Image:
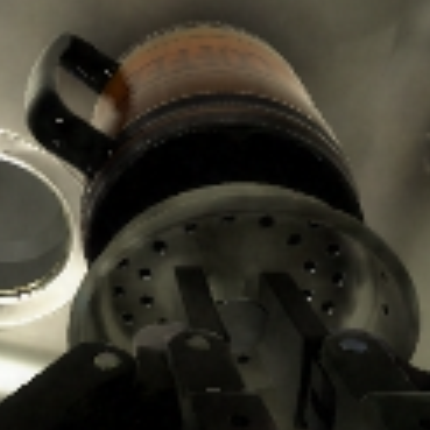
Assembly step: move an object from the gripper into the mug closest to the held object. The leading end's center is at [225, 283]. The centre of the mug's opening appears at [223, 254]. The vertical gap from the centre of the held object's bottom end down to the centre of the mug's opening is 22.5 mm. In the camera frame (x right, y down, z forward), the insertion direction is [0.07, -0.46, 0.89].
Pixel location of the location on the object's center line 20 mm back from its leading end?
[236, 337]
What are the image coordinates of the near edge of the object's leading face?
[205, 185]
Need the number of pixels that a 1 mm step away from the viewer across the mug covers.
2.7
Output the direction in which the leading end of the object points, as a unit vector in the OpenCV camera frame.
[0.05, -0.52, 0.85]
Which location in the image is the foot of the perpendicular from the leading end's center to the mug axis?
[233, 300]
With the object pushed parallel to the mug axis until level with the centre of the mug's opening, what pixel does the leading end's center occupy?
[216, 237]
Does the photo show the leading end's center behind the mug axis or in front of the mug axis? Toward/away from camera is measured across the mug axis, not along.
In front
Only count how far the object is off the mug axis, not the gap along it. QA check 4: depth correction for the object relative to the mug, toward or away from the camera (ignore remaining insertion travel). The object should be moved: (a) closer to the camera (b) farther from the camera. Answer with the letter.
b
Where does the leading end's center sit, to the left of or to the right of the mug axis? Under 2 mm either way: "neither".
neither
